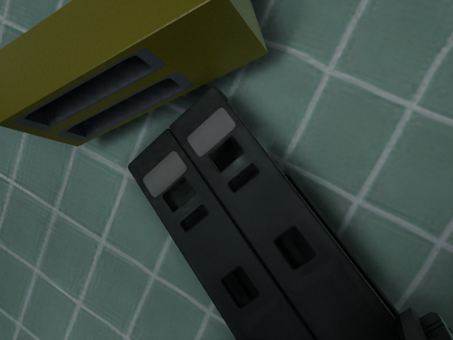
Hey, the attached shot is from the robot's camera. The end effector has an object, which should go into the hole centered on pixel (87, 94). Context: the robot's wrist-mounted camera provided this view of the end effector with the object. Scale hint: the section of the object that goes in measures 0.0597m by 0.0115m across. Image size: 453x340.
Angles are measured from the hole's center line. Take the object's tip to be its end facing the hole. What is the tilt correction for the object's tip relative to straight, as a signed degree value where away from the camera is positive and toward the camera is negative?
-5°
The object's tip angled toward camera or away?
away
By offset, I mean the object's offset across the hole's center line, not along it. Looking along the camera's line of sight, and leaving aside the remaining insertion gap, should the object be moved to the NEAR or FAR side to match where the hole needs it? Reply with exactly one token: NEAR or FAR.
NEAR
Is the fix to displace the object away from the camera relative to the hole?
No
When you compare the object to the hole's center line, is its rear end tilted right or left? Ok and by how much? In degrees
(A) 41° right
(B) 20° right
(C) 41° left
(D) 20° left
B
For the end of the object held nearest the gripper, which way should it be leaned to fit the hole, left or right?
left
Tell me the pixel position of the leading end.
(172, 128)
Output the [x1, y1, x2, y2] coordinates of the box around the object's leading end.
[126, 84, 221, 167]
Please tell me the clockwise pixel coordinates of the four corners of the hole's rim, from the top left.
(22, 118), (134, 54), (156, 69), (49, 126)
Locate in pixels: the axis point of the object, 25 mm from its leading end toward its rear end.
(200, 168)
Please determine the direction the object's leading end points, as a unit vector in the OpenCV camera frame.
[-0.57, -0.78, 0.26]
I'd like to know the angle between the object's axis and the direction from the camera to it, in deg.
65
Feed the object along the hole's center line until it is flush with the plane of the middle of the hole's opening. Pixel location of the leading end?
(167, 106)
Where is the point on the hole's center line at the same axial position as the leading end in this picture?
(91, 120)
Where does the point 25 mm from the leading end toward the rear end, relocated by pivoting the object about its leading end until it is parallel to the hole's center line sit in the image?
(183, 176)
